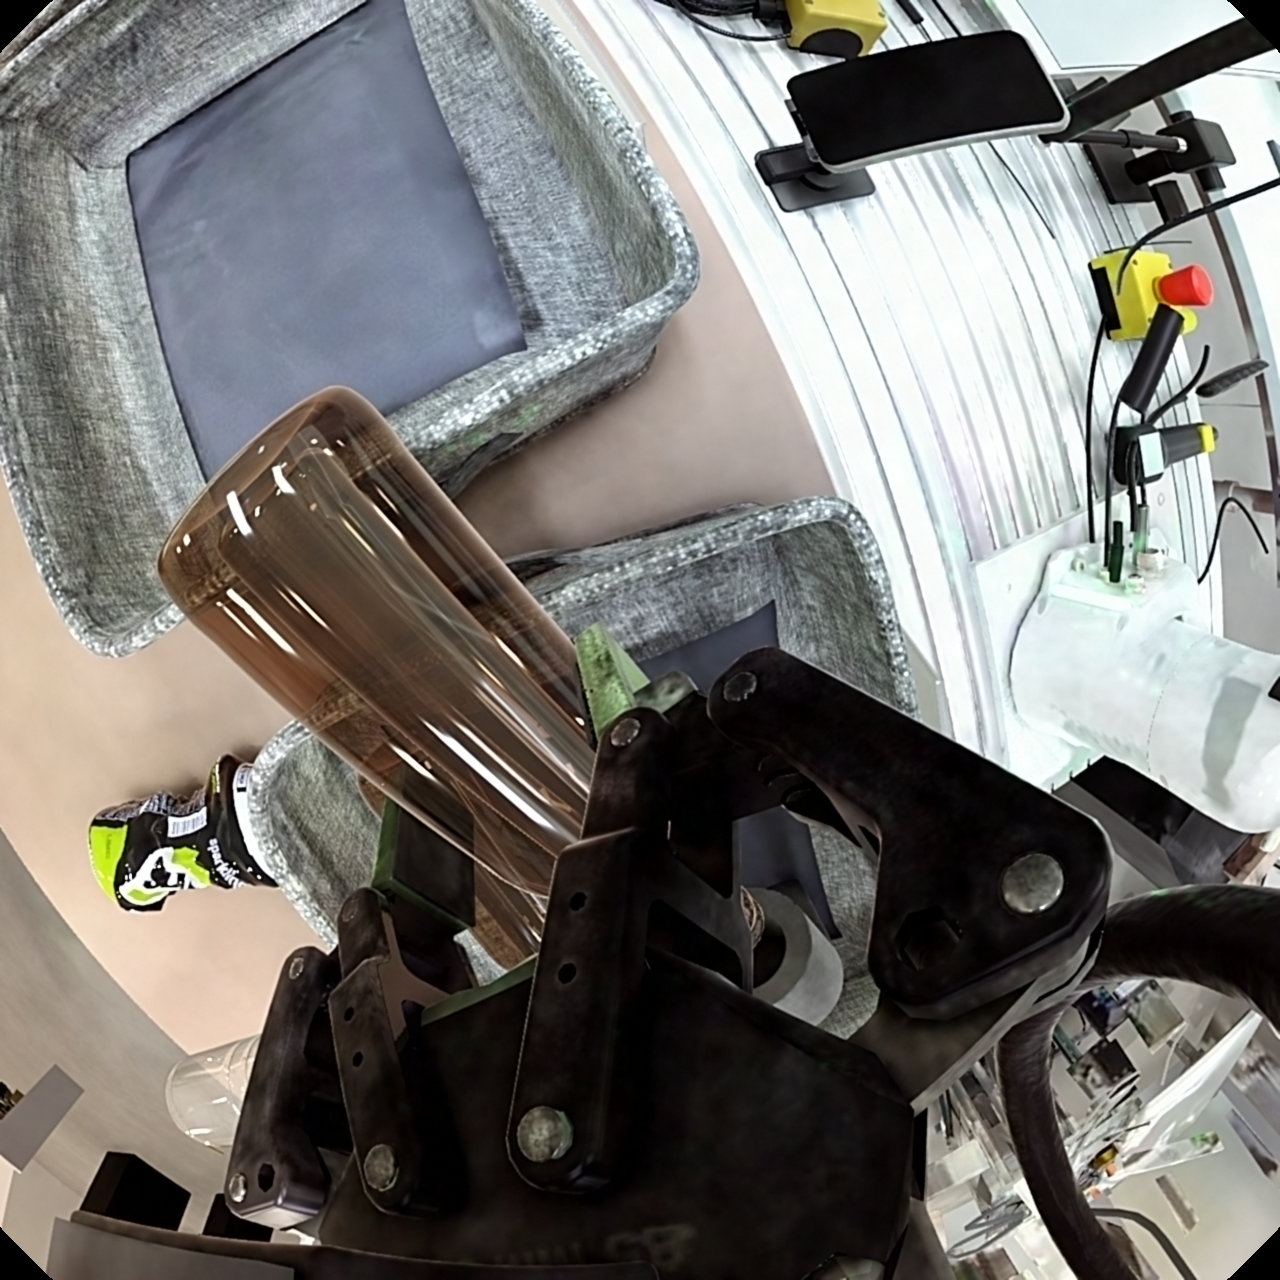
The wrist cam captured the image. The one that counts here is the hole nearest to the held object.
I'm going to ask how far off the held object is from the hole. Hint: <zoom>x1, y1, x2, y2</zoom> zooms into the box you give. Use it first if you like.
<zoom>670, 860, 820, 1010</zoom>
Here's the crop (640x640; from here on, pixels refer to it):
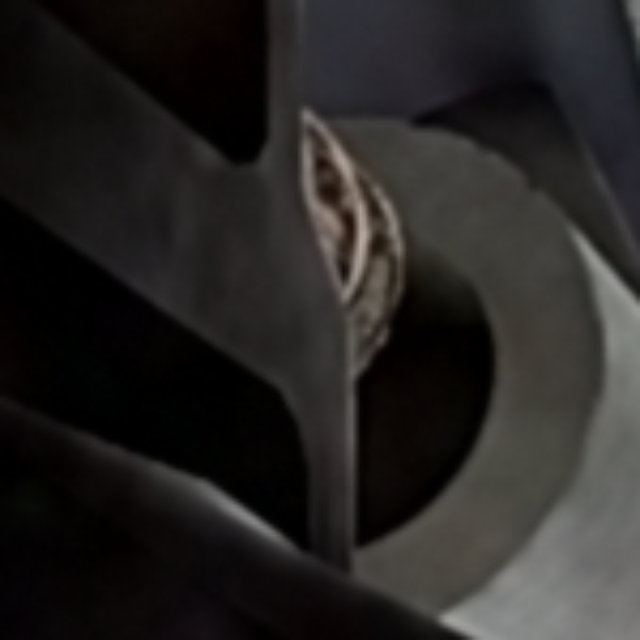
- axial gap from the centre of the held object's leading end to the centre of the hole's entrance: 17.8 mm
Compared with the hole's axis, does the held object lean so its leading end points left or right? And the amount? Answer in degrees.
4° right
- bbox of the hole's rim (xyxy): [144, 214, 492, 559]
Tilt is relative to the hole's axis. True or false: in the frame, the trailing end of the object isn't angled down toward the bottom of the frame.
True
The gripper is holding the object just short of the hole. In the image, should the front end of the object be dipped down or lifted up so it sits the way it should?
up
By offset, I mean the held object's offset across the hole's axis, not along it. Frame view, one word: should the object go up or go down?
down
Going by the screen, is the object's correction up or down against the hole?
The correction is down on the screen.
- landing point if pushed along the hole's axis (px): (338, 354)
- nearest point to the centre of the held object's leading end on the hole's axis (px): (240, 326)
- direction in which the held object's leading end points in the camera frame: [0.54, 0.67, 0.51]
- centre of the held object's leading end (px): (265, 295)
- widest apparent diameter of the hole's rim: 370 px
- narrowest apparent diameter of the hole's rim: 322 px
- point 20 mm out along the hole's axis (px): (230, 319)
